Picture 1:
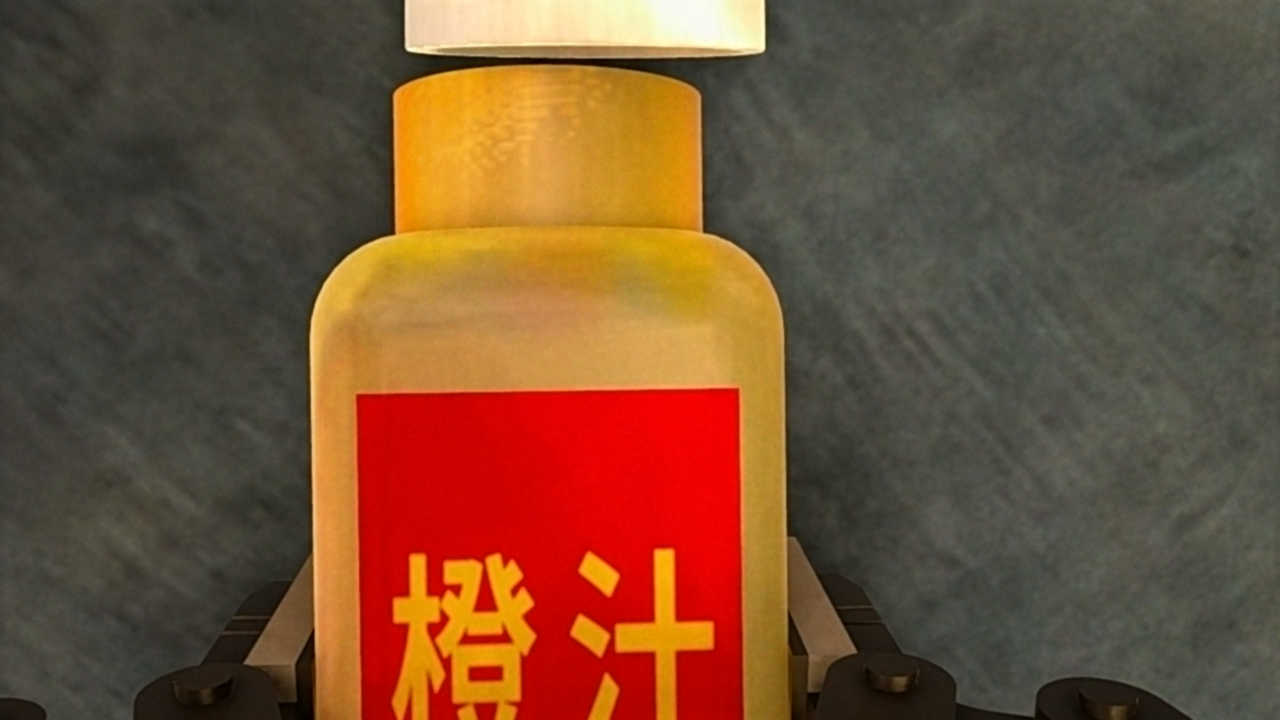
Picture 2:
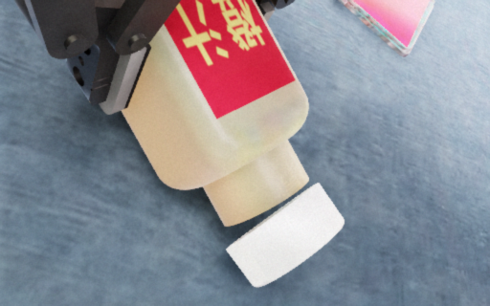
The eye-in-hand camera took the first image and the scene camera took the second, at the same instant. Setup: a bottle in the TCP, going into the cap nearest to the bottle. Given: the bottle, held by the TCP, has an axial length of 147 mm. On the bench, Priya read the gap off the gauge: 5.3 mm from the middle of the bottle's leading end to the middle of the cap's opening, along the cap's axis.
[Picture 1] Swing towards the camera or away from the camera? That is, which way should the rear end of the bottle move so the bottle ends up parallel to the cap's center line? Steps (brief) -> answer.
If it were straight, the bottle would be seen about 90° from end-on
It's seen about 78° from end-on
Its rear end leans 90 - 78 = 12° towards the camera, so its leading end points away from the camera
Answer: away

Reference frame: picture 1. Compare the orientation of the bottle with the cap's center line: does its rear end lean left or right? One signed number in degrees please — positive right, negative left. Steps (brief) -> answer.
Leading end at (548, 100)
50 mm back along its center line: (555, 534)
If it were straight, that would be at (554, 512)
The difference has a component of 1.7 px right
At about 8.37 px/mm, that's 1.7 / 8.37 = 0.2 mm
Its rear end leans asin(0.2 / 50) = 0° that way
Answer: 0

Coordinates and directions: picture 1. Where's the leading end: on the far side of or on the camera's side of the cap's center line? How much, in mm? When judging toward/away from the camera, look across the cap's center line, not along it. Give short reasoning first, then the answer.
Picture 1: leading end at (548, 100), cap at (586, 51)
Picture 2: leading end at (266, 201), cap at (272, 215)
Let g be the gap along the axis, d the offset away from picture 1's camera, and s the offset to the right in picture 1
s ≈ -4.3 mm
In picture 1 it looks 5.5 mm out along the axis: 1.0 g + 0.04 d = 5.5
In picture 2 it looks 1.3 mm across the axis (right is positive): -0.57 d - 0.82 s = 1.3
Solving: g = 5.3 mm, d = 3.9 mm
Answer: far side, 3.9 mm

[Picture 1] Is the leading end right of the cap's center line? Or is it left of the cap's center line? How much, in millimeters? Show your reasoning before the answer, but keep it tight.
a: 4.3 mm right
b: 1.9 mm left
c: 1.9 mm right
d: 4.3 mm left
Leading end at (548, 100), cap at (586, 51)
Gap along the axis ≈ 5.3 mm
Pushed straight in, it lands at (547, 53)
Its miss has a component of 38.5 px left
Scale that way ≈ 8.89 px/mm
Offset = 38.5 / 8.89 = 4.3 mm
Answer: d
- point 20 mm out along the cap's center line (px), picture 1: (587, 231)
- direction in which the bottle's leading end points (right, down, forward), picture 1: [-0.01, -1.00, -0.01]
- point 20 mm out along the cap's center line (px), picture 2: (238, 169)
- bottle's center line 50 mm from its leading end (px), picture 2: (198, 79)
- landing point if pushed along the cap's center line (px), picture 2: (274, 213)
